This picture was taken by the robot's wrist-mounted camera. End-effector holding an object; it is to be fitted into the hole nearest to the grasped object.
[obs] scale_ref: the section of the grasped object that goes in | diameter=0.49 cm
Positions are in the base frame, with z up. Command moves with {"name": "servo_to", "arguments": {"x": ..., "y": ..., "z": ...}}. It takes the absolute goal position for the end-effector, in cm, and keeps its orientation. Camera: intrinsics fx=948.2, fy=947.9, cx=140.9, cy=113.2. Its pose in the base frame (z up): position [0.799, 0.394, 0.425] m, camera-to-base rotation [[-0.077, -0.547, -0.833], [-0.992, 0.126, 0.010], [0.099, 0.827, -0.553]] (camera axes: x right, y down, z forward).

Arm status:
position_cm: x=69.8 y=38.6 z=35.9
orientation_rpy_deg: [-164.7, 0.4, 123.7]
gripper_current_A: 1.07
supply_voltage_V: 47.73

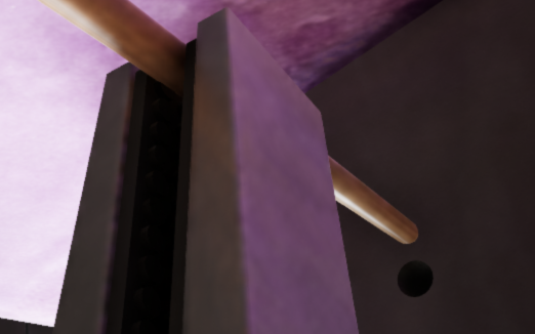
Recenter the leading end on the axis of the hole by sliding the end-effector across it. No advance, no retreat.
{"name": "servo_to", "arguments": {"x": 69.3, "y": 39.3, "z": 35.8}}
